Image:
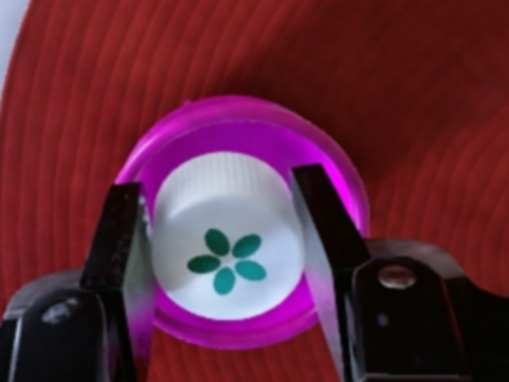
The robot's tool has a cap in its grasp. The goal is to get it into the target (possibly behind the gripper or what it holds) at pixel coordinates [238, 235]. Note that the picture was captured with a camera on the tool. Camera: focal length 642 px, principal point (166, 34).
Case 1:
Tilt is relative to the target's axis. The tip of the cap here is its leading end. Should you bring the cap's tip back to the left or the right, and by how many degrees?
The left, 4.3°
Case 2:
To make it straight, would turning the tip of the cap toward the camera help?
No
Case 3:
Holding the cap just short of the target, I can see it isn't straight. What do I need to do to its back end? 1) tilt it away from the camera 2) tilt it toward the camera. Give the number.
2
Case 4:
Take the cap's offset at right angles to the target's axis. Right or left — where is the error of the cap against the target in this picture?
Left
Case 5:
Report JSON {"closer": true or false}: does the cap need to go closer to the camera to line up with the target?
{"closer": false}
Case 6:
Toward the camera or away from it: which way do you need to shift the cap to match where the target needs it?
Away
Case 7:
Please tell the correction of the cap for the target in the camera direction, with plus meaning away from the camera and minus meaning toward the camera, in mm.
+9 mm
